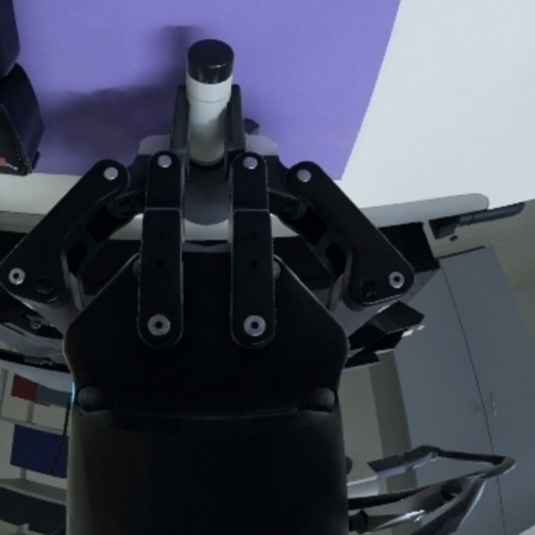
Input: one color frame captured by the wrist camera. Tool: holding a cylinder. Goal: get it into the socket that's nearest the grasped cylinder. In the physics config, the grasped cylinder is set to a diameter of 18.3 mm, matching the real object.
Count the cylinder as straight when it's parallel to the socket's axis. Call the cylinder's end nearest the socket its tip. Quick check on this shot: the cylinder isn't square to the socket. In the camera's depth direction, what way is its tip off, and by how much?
Away from the camera, 5°
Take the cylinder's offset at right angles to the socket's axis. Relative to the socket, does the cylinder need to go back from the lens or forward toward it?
Back from the lens, 2.2 mm.
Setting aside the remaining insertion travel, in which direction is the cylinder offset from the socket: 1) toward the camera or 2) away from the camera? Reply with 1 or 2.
1
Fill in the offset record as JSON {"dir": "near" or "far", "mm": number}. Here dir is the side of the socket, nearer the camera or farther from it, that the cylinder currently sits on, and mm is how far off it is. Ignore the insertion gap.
{"dir": "near", "mm": 2.2}
